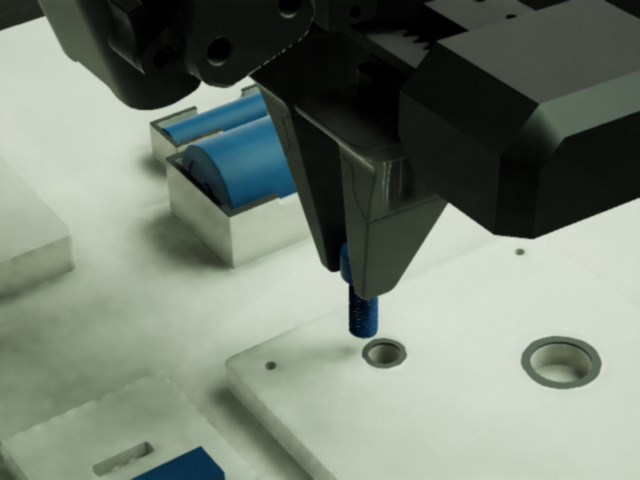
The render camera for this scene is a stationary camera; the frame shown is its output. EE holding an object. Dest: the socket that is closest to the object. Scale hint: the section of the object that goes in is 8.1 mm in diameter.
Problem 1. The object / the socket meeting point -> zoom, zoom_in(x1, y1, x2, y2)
zoom_in(310, 270, 440, 400)
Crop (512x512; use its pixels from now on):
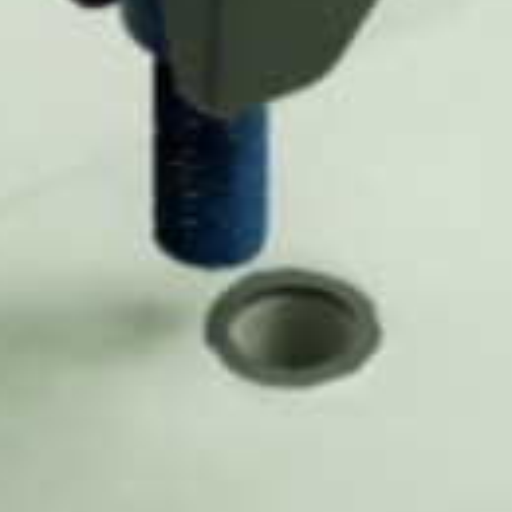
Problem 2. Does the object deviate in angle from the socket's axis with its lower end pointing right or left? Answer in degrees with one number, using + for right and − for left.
-1
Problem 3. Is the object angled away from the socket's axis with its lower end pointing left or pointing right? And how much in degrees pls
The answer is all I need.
left, 1 degree
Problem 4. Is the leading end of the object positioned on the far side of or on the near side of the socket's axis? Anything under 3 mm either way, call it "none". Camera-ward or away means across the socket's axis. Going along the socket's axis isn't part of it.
none
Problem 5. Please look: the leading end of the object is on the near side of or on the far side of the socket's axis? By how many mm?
far side, 2 mm
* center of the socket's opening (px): (293, 327)
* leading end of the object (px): (210, 237)
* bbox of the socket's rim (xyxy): [229, 286, 356, 369]
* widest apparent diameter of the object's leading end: 115 px
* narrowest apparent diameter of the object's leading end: 73 px
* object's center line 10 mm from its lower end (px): (210, 128)
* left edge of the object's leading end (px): (152, 237)
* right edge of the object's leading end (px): (268, 237)
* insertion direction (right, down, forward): [0.02, 0.80, 0.60]
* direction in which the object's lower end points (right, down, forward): [0.01, 0.80, 0.59]
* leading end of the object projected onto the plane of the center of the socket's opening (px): (211, 307)
